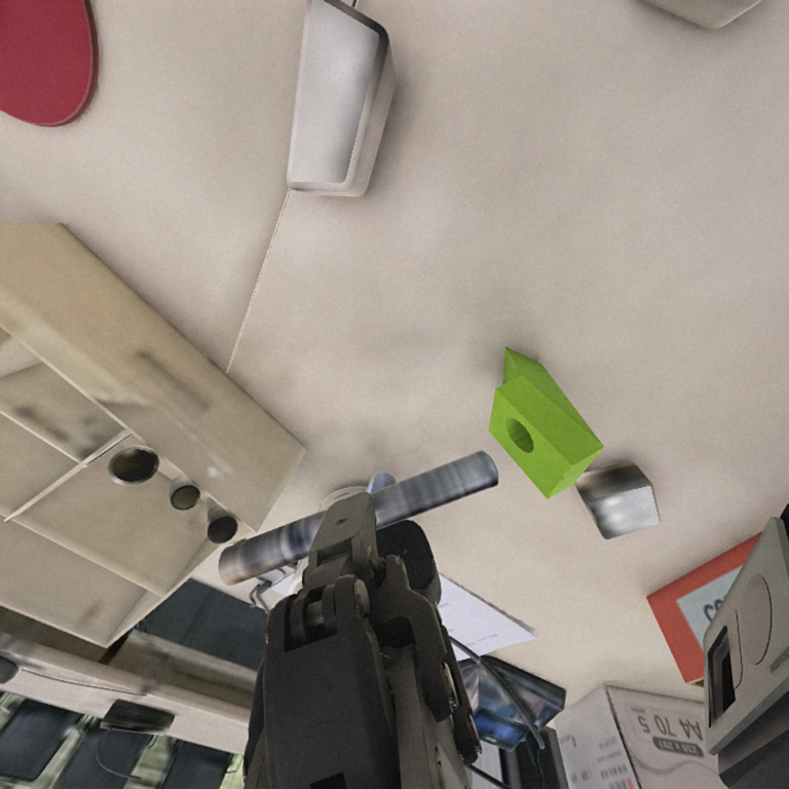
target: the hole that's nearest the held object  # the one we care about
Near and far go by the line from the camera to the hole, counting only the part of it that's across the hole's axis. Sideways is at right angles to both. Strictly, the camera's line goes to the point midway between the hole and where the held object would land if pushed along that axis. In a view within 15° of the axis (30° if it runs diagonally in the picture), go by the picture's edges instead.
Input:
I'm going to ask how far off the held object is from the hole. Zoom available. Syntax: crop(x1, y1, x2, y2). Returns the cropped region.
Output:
crop(380, 390, 580, 590)
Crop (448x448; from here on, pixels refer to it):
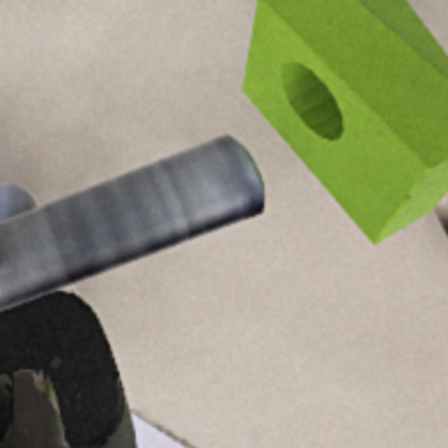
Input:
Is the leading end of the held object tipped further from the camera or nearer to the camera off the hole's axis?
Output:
nearer
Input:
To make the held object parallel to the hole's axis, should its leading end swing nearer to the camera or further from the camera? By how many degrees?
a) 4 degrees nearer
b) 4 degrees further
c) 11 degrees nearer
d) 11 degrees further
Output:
b
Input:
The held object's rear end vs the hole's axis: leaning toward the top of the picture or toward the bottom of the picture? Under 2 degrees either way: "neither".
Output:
up
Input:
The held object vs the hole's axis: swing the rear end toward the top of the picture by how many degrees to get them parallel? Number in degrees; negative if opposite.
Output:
-8
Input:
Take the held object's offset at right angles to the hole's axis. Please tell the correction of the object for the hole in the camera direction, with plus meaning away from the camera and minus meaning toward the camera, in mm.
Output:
-9.5 mm
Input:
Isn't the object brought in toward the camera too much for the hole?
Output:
No
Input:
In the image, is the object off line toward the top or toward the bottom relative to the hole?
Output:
Toward the bottom
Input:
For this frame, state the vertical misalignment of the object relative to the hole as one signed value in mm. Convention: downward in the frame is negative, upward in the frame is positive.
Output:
-6.7 mm
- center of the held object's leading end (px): [250, 169]
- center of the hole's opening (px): [310, 100]
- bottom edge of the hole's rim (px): [337, 140]
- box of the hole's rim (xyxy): [280, 60, 343, 140]
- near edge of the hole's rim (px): [328, 89]
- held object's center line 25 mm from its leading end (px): [150, 208]
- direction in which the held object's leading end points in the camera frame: [0.94, -0.34, 0.04]
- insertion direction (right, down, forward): [0.89, -0.43, 0.16]
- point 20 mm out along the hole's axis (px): [236, 141]
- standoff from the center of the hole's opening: 17.4 mm
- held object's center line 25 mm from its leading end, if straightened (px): [157, 221]
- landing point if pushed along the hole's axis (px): [312, 135]
